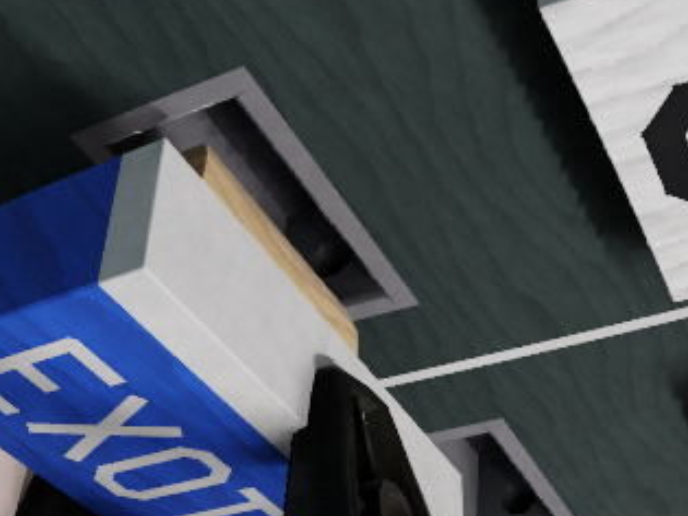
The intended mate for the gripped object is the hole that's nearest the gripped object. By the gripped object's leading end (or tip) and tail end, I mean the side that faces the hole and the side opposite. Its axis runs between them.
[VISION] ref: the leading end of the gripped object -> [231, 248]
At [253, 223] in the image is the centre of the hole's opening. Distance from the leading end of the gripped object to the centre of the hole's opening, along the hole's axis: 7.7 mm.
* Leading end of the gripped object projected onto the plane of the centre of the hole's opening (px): [240, 206]
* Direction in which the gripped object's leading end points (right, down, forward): [0.03, -0.78, 0.62]

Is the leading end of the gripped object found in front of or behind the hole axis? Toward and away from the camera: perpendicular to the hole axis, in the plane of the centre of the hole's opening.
In front

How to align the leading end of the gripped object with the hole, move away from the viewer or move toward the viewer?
Away

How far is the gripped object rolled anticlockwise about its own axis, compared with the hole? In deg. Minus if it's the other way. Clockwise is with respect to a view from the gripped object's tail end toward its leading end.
-1

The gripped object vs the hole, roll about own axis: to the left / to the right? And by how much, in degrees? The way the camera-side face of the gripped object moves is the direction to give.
Right, 1°
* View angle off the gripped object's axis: 51°
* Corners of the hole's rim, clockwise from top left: [108, 145], [234, 97], [385, 294], [269, 324]

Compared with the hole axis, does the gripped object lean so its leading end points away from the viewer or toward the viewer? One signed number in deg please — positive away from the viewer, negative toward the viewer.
0

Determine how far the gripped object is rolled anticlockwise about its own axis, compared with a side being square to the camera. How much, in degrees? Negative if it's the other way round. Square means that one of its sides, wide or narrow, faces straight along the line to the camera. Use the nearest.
35
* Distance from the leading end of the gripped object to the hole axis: 3.8 mm
